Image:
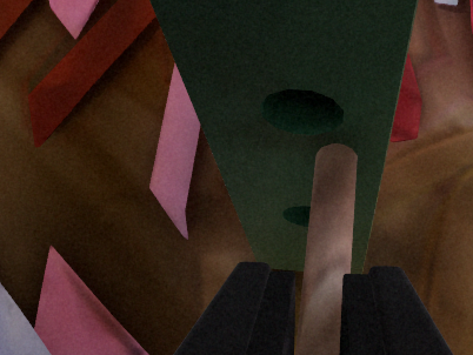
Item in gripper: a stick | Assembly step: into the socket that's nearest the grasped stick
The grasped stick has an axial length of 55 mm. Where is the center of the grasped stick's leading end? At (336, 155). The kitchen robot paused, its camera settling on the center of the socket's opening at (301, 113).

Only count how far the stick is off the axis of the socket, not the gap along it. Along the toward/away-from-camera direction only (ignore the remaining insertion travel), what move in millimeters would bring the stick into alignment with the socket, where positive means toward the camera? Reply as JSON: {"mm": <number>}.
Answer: {"mm": 7.8}

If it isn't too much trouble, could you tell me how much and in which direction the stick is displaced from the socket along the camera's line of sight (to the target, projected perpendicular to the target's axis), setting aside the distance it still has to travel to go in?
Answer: 7.8 mm away from the camera

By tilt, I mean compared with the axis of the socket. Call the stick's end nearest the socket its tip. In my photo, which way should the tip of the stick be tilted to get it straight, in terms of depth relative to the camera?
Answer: Toward the camera

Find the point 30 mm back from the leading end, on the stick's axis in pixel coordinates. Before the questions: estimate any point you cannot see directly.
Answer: (323, 317)

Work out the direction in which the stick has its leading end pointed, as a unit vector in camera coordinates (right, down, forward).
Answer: [0.09, -0.87, 0.49]

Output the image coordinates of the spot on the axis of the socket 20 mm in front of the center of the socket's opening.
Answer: (287, 237)

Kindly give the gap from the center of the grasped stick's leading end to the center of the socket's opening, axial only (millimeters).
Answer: 2.4 mm

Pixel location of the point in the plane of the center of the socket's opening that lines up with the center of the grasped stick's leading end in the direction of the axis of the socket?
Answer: (338, 142)

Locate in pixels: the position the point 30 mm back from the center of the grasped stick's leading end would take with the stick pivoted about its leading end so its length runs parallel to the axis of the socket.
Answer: (319, 334)
